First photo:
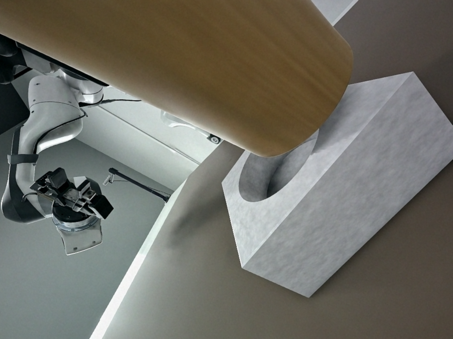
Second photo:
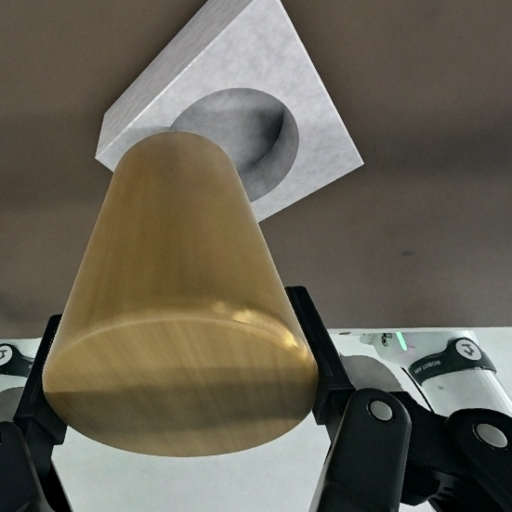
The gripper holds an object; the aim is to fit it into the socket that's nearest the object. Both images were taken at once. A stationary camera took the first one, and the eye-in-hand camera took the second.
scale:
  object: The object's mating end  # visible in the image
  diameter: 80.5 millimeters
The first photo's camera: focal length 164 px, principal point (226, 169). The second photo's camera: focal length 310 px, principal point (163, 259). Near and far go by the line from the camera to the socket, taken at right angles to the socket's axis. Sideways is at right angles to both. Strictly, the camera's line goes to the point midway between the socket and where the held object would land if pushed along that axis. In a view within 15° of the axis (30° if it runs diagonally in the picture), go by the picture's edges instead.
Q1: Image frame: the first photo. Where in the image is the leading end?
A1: (285, 102)

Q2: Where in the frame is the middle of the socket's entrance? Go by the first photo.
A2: (270, 155)

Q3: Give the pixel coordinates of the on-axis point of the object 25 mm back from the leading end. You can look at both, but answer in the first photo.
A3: (257, 82)

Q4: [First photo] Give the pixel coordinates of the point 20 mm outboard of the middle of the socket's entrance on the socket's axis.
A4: (251, 141)

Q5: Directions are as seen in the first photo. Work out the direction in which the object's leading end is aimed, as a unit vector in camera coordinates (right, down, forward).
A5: [0.85, 0.33, 0.42]

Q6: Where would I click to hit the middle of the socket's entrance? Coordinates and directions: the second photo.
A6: (228, 158)

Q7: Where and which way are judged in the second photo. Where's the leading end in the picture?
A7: (175, 197)

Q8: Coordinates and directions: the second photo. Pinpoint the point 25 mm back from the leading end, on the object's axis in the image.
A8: (175, 217)

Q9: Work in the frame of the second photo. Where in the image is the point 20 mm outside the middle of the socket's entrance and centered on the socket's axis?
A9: (232, 178)

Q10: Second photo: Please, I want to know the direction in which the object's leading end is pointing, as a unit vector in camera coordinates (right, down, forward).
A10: [0.02, -0.63, 0.78]

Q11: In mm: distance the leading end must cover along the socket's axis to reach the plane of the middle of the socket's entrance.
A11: 22 mm

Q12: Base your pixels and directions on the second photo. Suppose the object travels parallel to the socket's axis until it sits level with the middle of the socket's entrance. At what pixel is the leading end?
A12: (174, 175)

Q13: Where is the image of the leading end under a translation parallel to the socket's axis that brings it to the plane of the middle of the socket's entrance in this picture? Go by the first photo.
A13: (307, 121)

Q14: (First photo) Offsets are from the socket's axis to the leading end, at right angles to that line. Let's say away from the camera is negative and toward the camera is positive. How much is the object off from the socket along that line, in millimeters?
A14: +9 mm

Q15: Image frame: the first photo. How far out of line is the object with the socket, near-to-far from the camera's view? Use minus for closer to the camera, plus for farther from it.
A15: -9 mm

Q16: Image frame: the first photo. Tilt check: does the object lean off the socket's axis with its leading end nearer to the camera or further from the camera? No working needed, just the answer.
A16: further

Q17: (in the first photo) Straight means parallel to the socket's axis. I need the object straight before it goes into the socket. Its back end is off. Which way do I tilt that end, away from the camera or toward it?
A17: Away from the camera.

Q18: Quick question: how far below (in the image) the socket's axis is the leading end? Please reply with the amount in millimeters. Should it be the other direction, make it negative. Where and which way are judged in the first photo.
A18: -35

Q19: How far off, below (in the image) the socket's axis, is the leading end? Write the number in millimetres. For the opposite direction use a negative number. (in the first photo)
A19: -35

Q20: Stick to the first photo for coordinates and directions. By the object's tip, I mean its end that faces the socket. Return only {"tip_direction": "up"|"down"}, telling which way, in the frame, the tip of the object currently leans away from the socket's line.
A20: {"tip_direction": "up"}

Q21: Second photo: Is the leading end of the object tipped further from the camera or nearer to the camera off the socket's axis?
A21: further

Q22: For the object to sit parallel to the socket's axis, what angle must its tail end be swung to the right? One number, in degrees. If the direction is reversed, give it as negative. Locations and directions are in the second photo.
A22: -1.2

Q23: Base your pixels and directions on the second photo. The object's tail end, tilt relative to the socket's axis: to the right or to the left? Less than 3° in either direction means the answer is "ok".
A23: ok
